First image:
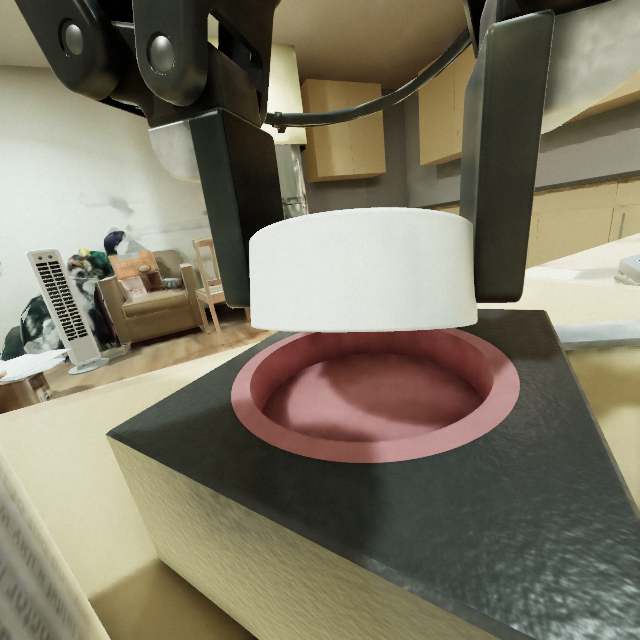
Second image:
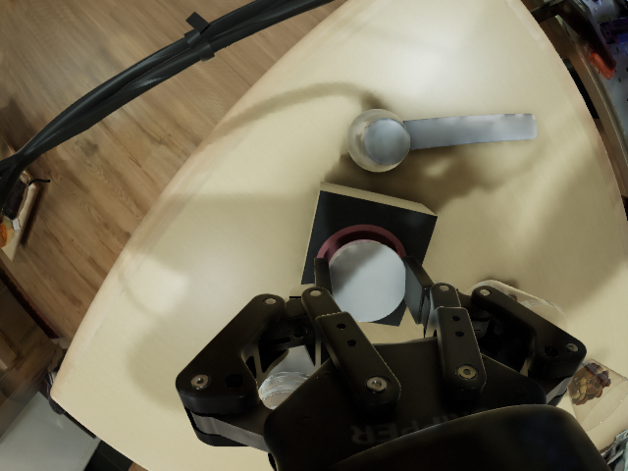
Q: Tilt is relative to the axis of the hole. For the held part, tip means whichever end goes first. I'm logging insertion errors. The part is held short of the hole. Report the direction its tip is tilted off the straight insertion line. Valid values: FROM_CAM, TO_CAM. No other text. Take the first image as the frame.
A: TO_CAM

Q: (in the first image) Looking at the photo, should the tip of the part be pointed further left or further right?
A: It should be pointed further right.

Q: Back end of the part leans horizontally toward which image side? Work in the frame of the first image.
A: Right
